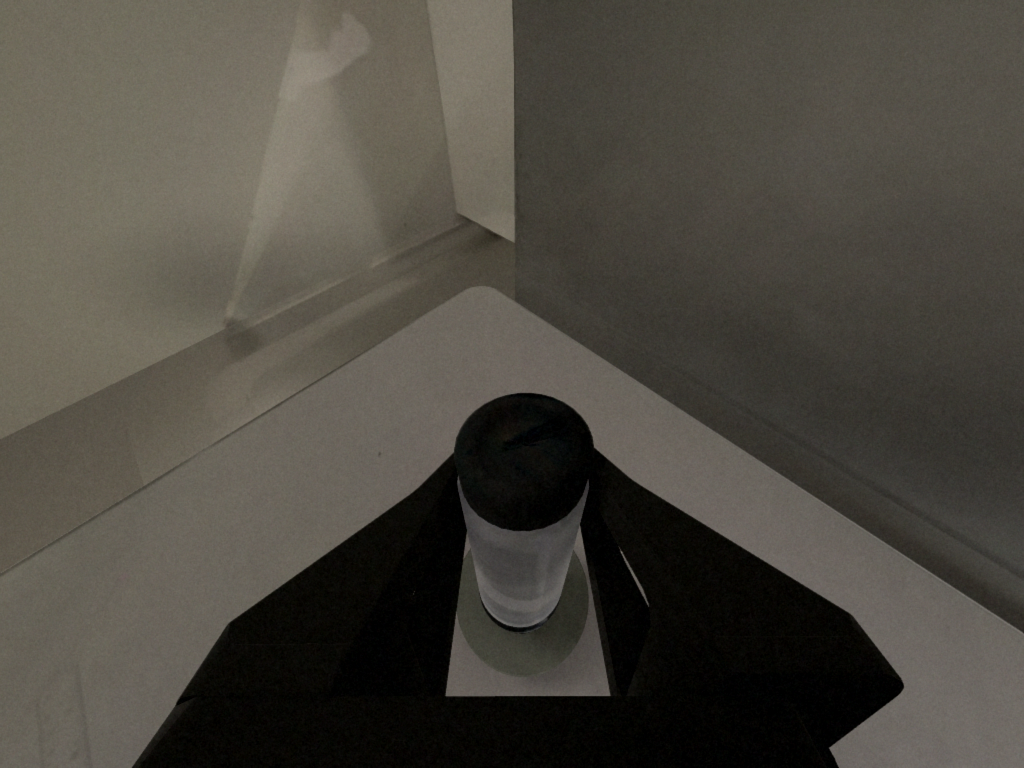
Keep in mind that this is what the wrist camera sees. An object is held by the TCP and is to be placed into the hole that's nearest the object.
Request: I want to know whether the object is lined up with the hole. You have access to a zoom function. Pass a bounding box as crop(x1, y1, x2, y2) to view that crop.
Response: crop(370, 320, 710, 660)
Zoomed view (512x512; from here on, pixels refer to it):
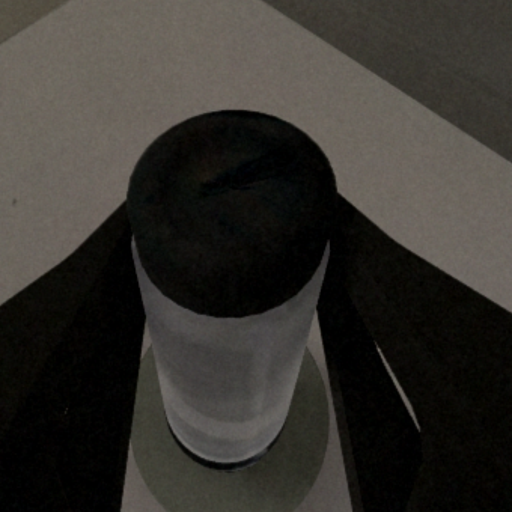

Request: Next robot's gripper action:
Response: Tilt the object's upper end 8 degrees toward the bottom of the picture, pivoting on its leading end. Then guide it straight in.

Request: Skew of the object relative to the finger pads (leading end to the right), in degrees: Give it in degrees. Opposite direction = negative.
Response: 1
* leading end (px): x=226, y=396
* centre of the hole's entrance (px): x=228, y=406
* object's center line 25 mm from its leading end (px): x=223, y=375
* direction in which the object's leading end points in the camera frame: [0.05, 0.70, 0.72]
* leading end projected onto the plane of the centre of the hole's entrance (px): x=227, y=407
